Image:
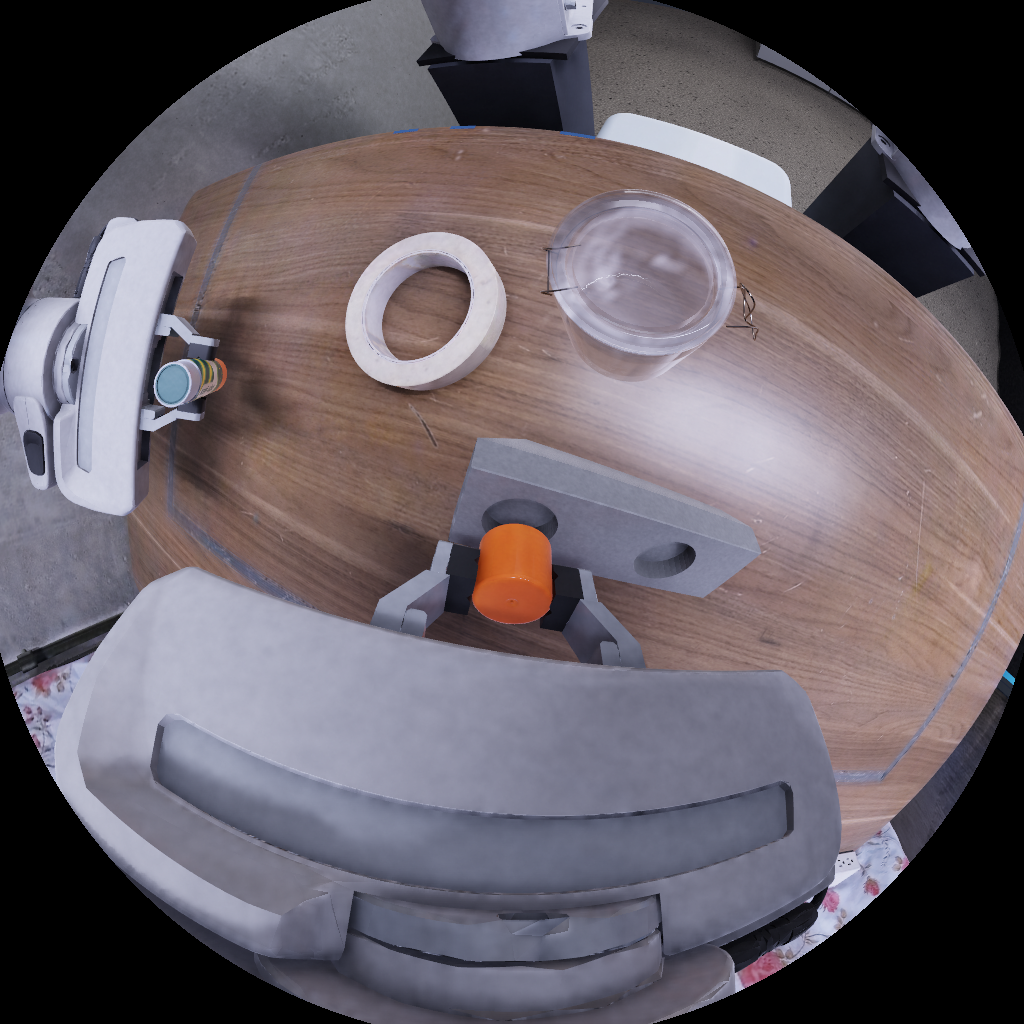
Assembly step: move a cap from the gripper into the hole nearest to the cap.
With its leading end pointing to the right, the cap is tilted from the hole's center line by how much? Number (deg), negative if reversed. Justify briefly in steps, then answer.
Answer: Leading end at x=515, y=550
20 mm back along its center line: x=512, y=593
If it were straight, that would be at x=511, y=598
The difference has a component of 0.7 px to the right
At about 2.98 px/mm, that's 0.7 / 2.98 = 0.2 mm
Its tail end leans asin(0.2 / 20) = 1° that way, so its leading end points to the left
Answer: -1
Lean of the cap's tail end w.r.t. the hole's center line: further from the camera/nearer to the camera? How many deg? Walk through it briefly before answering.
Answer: If it were straight, the cap would be seen about 55° from end-on
It's seen about 45° from end-on
Its tail end leans 55 - 45 = 10° nearer to the camera, so its leading end points further from the camera
Answer: 10° nearer
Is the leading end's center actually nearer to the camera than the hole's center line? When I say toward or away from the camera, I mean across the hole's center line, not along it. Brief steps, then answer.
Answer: Leading end at x=515, y=550, hole at x=519, y=524
Gap along the axis ≈ 15.0 mm
Pushed straight in, it lands at x=517, y=519
Its miss has a component of 5.2 px nearer to the camera
Scale that way ≈ 1.59 px/mm
Offset = 5.2 / 1.59 = 3.3 mm
Answer: Yes
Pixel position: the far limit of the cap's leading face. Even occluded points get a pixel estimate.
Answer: x=513, y=573
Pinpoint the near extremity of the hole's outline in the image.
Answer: x=521, y=498
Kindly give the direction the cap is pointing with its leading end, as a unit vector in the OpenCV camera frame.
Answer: [0.05, -0.63, 0.77]
